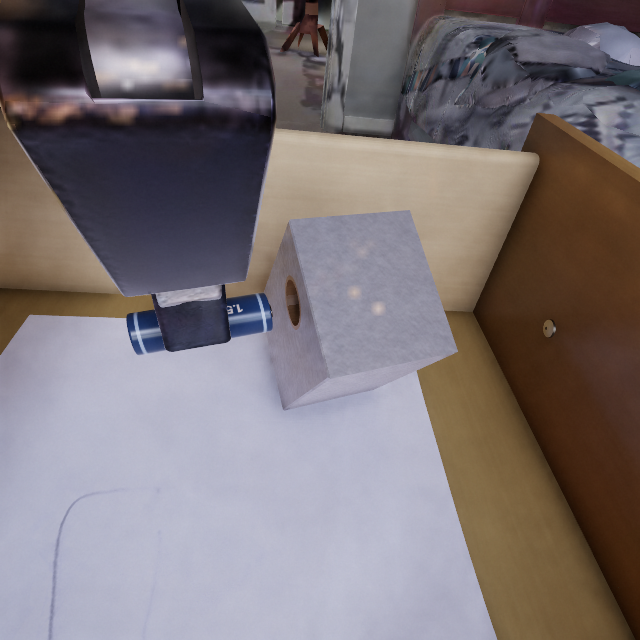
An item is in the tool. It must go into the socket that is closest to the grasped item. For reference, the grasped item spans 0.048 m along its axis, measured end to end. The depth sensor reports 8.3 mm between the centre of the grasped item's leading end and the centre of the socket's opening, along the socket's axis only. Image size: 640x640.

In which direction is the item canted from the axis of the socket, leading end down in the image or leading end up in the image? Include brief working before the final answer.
Leading end at (271, 311)
30 mm back along its center line: (187, 327)
If it were straight, that would be at (186, 324)
The difference has a component of 2.7 px down in the image
At about 2.88 px/mm, that's 2.7 / 2.88 = 0.9 mm
Its back end leans asin(0.9 / 30) = 2° that way, so its leading end points up in the image
Answer: up

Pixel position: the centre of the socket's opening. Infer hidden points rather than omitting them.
(292, 303)

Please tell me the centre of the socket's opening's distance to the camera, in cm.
15.6 cm

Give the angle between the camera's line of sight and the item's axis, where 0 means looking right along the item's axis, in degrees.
82

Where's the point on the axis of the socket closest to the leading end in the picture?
(270, 306)

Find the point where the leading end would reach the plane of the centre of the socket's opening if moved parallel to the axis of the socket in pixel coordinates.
(292, 308)

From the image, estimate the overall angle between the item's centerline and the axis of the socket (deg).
4
